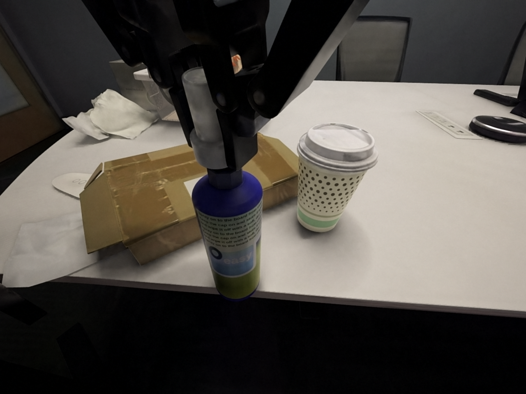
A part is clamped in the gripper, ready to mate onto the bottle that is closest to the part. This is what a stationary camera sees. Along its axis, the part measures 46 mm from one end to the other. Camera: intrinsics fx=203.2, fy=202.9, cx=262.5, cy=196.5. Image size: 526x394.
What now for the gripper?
Swing the part's back end 3° right and 11° away from the camera, pivoting on its bottom. Move the part 2.9 mm right. Then push it straight on.
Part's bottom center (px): (218, 153)
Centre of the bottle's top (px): (224, 164)
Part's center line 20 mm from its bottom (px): (212, 124)
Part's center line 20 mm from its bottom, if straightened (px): (214, 121)
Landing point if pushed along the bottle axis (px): (220, 163)
